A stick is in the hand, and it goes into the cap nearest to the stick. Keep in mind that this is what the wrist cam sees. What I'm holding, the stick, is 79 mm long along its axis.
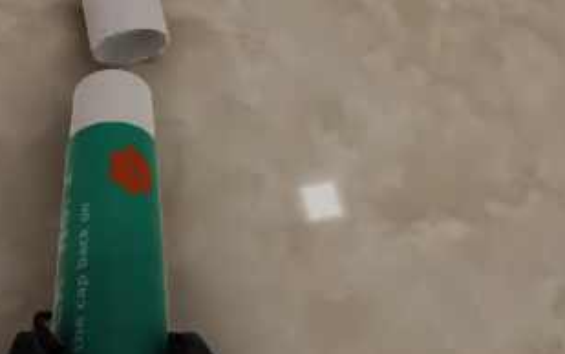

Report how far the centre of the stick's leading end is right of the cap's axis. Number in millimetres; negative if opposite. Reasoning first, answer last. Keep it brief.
Leading end at (112, 96), cap at (130, 46)
Gap along the axis ≈ 12.8 mm
Pushed straight in, it lands at (103, 47)
Its miss has a component of 27.0 px left
Scale that way ≈ 4.11 px/mm
Offset = 27.0 / 4.11 = 6.6 mm
Answer: -6.6
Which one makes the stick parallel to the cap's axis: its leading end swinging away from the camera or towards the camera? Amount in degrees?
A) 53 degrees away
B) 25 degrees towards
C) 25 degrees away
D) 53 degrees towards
B
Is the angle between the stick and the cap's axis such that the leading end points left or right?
right
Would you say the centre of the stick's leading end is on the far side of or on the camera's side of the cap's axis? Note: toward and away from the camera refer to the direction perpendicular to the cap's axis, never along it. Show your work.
Leading end at (112, 96), cap at (130, 46)
Gap along the axis ≈ 12.8 mm
Pushed straight in, it lands at (103, 47)
Its miss has a component of 5.4 px towards the camera
Scale that way ≈ 1.69 px/mm
Offset = 5.4 / 1.69 = 3.2 mm
Answer: camera's side
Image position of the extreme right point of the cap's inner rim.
(167, 39)
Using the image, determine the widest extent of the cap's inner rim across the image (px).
75 px
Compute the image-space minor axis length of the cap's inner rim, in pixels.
31 px
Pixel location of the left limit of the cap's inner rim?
(93, 54)
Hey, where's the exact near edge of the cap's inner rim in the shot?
(128, 30)
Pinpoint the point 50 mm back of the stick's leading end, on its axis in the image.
(111, 314)
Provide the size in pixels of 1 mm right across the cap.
4.1
